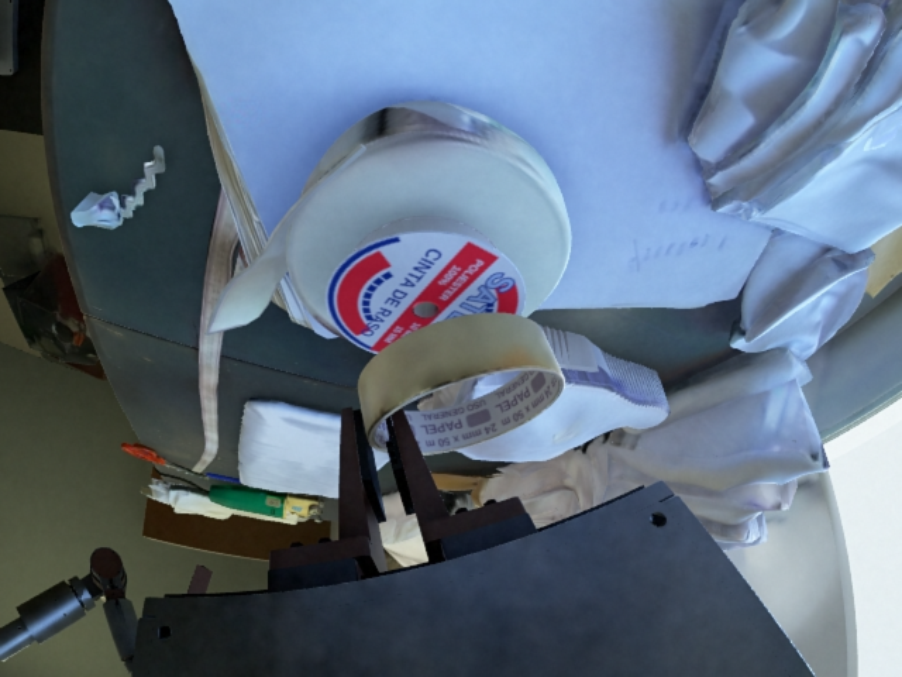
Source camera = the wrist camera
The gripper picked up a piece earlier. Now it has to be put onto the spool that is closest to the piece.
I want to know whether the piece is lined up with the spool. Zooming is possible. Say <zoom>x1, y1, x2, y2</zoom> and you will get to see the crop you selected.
<zoom>180, 90, 580, 490</zoom>
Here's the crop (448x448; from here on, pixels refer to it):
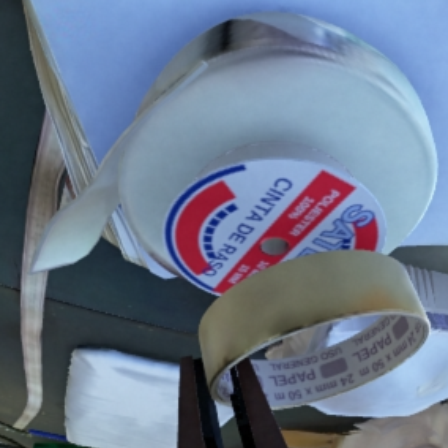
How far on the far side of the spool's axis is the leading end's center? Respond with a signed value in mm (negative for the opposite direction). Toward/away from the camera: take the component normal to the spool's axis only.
19
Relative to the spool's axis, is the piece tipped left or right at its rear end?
Right
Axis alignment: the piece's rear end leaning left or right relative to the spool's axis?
Right
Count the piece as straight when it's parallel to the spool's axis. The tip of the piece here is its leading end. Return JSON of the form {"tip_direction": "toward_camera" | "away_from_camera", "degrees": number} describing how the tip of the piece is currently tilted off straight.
{"tip_direction": "toward_camera", "degrees": 3}
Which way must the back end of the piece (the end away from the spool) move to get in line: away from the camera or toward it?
Toward it
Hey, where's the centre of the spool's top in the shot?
(275,247)
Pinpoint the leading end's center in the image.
(306,316)
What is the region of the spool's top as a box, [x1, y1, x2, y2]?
[161, 158, 387, 306]
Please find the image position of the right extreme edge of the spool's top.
(388,241)
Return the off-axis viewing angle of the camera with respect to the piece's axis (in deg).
64°
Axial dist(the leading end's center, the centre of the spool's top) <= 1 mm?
No
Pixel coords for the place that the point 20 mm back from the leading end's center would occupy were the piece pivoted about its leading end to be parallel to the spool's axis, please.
(310,366)
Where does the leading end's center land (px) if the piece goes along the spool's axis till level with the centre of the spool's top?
(303,275)
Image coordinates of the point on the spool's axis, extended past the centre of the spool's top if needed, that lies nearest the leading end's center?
(276,290)
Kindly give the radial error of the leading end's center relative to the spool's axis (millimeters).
21 mm
